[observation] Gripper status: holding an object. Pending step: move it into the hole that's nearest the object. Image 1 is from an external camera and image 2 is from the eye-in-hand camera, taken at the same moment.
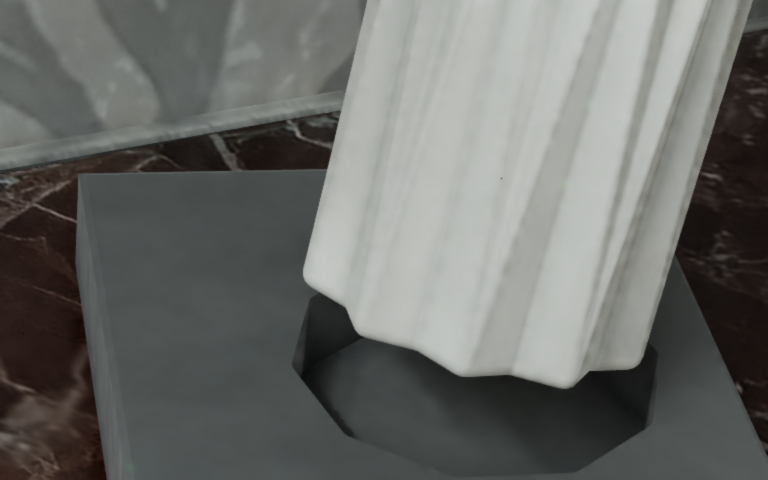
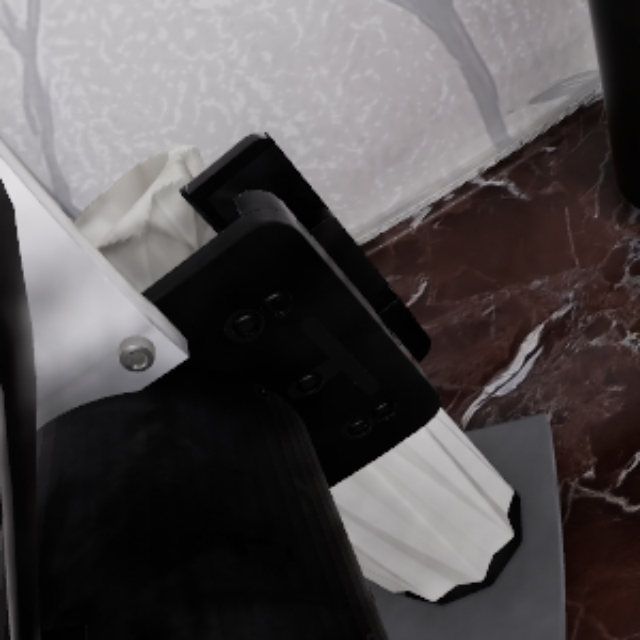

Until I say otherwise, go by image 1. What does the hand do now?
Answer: Swing the object's tail end 7° to the left and 12° toward the viewer, pivoting on its leading end. Move the object 2.8 mm to the right and 4.8 mm away from the viewer. Then guide it straight in.

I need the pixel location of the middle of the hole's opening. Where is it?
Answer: (477, 359)

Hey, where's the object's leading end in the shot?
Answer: (472, 307)

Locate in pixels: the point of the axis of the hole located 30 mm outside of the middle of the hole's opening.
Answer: (492, 255)

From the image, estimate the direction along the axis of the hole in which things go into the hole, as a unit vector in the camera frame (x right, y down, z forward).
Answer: [-0.09, 0.82, 0.56]

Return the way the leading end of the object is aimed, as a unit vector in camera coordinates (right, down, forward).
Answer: [-0.23, 0.90, 0.38]

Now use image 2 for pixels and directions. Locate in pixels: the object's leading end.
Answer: (443, 530)

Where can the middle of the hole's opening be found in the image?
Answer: (445, 530)

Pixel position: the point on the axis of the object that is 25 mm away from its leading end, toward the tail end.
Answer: (423, 514)

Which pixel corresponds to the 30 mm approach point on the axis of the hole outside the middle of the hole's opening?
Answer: (430, 519)

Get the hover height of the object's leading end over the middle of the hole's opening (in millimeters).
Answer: 18.1

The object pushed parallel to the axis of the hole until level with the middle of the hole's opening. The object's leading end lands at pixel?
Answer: (451, 536)

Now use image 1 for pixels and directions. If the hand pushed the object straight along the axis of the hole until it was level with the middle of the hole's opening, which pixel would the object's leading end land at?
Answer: (463, 369)
